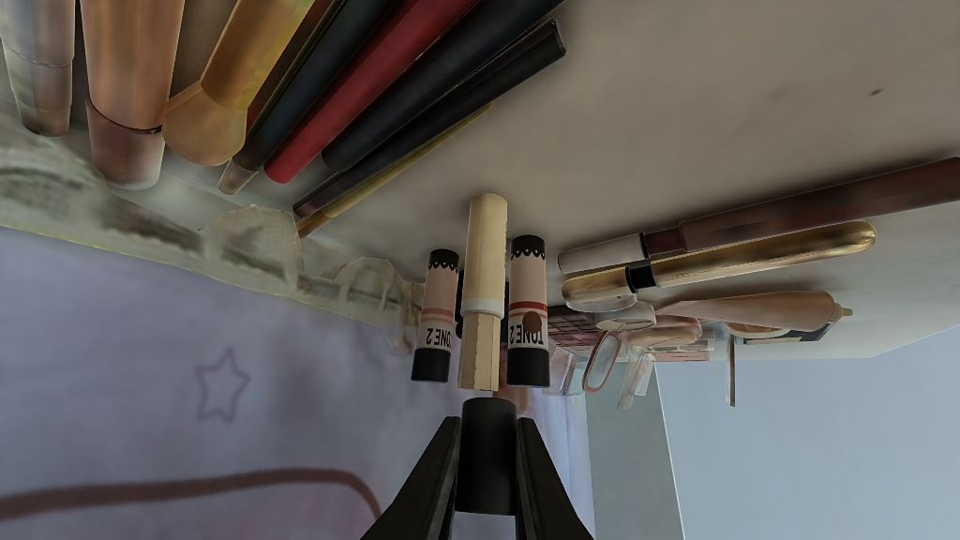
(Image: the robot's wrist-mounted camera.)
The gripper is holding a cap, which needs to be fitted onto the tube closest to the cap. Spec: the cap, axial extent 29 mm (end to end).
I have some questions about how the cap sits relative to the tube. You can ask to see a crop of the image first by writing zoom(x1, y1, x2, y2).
zoom(370, 340, 570, 540)
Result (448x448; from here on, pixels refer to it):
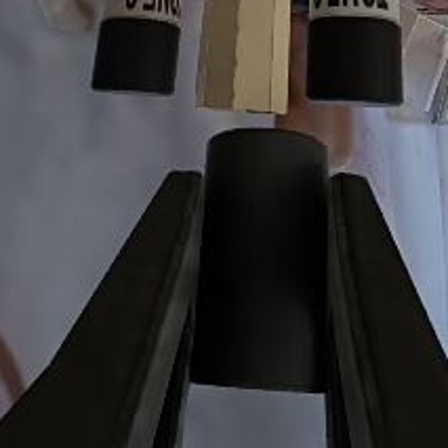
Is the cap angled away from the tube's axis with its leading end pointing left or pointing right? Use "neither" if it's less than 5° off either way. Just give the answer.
neither
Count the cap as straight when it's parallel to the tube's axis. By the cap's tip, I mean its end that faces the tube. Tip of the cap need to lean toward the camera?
Yes
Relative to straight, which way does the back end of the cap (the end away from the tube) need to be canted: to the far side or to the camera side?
Far side
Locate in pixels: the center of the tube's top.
(241, 111)
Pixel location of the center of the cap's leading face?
(267, 143)
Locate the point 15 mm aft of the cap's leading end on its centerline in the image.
(263, 258)
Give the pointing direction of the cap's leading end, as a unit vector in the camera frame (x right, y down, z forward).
[0.06, -0.78, 0.62]
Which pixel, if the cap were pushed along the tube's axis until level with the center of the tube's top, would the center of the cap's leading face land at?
(269, 113)
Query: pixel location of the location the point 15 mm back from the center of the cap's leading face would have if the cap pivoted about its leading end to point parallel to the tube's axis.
(262, 257)
